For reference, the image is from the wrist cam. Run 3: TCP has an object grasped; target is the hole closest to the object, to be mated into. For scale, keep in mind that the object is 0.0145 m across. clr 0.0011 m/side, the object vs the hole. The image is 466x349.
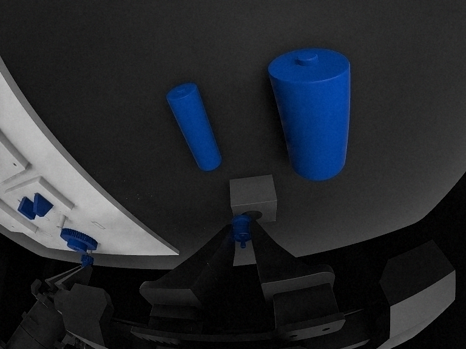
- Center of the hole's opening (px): [251, 215]
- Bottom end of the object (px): [241, 220]
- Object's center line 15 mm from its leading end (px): [242, 238]
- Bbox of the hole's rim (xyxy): [240, 210, 262, 220]
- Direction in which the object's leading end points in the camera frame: [-0.03, -0.69, 0.73]
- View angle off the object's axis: 56.6°
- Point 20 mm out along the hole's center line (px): [253, 240]
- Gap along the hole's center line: 3.6 mm
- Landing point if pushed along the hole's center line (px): [241, 215]
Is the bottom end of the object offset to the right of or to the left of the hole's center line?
Left
